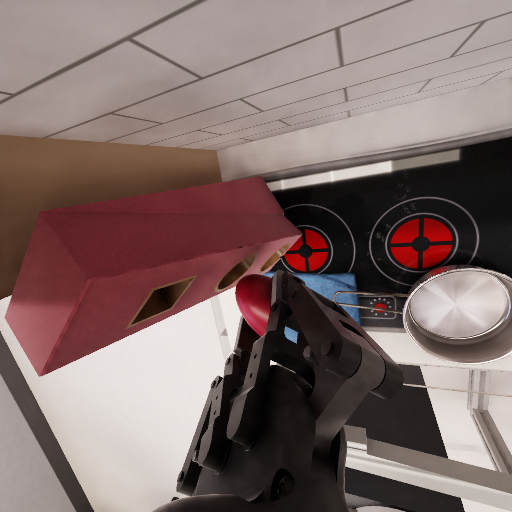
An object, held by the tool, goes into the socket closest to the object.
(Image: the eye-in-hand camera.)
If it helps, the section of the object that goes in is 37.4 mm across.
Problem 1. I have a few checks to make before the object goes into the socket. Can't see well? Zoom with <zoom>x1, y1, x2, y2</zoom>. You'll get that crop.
<zoom>170, 240, 290, 360</zoom>
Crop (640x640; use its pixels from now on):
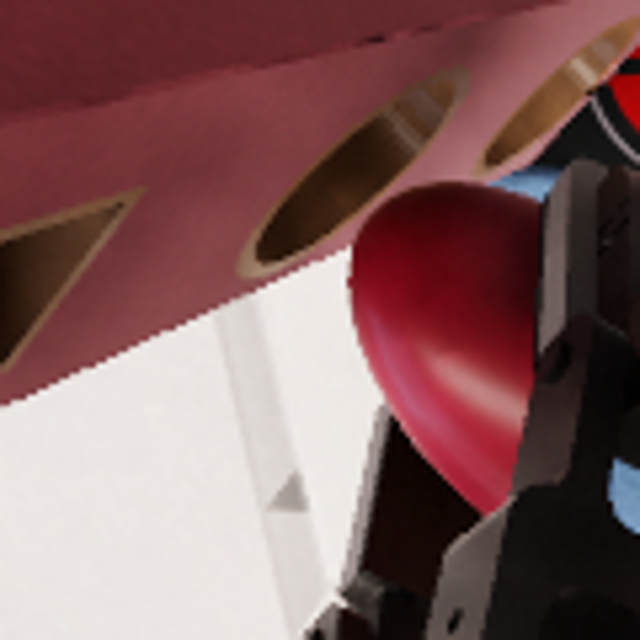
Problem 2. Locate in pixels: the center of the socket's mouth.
(357, 174)
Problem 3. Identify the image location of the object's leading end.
(370, 213)
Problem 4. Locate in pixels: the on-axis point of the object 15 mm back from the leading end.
(453, 287)
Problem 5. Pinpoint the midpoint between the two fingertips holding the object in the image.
(533, 342)
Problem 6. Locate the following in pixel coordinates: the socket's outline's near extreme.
(336, 148)
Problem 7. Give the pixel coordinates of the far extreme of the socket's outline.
(376, 195)
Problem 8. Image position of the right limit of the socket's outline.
(455, 86)
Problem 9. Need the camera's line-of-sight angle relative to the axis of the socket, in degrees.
77 degrees
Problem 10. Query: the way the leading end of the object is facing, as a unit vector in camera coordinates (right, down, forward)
[-0.75, -0.66, 0.08]
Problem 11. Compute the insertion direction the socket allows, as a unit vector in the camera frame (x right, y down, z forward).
[-0.67, -0.71, 0.23]
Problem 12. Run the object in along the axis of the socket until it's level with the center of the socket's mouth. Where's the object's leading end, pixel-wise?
(331, 170)
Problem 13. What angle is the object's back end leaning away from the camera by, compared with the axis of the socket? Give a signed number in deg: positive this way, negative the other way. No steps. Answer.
8
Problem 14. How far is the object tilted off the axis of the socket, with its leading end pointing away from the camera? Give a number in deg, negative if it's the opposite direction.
-8
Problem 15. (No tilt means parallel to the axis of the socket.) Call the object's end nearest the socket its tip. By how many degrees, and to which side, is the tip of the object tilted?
6° to the left
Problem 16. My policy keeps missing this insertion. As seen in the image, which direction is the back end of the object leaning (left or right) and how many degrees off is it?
Right, 6 degrees
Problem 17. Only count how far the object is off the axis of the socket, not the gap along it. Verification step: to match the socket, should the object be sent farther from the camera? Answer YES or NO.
YES
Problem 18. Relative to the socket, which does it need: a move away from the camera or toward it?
away
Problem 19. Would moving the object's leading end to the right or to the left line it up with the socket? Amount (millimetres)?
Right, 2.3 mm
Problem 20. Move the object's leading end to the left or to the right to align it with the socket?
Right
